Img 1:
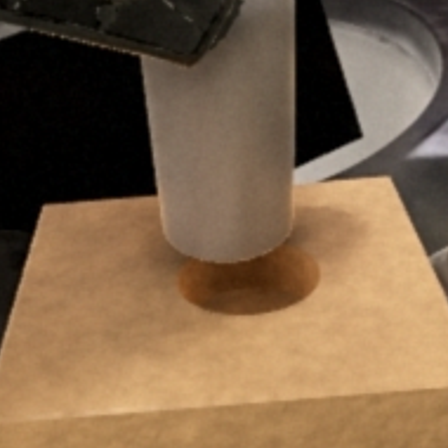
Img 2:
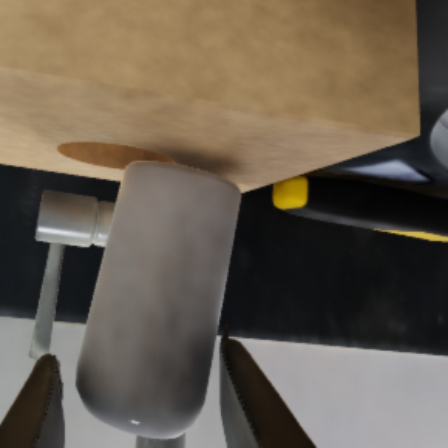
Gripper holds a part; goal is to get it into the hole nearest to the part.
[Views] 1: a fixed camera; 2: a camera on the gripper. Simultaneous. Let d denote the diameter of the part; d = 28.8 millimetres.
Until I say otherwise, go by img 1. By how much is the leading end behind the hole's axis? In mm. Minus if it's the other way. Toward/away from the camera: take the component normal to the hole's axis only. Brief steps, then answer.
Img 1: leading end at (228, 227), hole at (248, 275)
Img 2: leading end at (182, 176), hole at (115, 157)
Let g be the gap along the axis, d the offset away from img 1's camera, and s the offset to the right in img 1
s ≈ -3.6 mm
In img 1 it looks 10.8 mm out along the axis: 0.86 g + 0.5 d + 0.01 s = 10.8
In img 2 it looks 17.0 mm across the axis (right is positive): 1.0 d - 0.08 s = 17.0
Solving: g = 2.9 mm, d = 16.7 mm
=> 16.7

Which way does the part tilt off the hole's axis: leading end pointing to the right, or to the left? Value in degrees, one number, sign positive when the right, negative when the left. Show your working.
Leading end at (228, 227)
30 mm back along its center line: (220, 95)
If it were straight, that would be at (218, 89)
The difference has a component of 1.9 px to the right
At about 5.07 px/mm, that's 1.9 / 5.07 = 0.4 mm
Its rear end leans asin(0.4 / 30) = 1° that way, so its leading end points to the left
=> -1

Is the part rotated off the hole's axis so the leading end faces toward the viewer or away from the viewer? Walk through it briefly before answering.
Leading end at (228, 227)
30 mm back along its center line: (220, 95)
If it were straight, that would be at (218, 89)
The difference has a component of 5.4 px toward the viewer
At about 1.72 px/mm, that's 5.4 / 1.72 = 3.1 mm
Its rear end leans asin(3.1 / 30) = 6° that way, so its leading end points away from the viewer
=> away

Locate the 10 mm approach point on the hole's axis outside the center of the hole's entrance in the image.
(245, 231)

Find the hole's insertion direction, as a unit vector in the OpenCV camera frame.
[0.07, 0.77, 0.63]

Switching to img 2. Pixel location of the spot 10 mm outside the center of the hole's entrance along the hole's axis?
(110, 197)

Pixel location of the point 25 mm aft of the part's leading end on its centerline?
(161, 279)

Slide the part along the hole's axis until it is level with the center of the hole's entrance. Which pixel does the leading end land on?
(184, 165)

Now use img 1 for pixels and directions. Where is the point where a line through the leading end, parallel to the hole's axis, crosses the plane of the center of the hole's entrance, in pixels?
(229, 238)
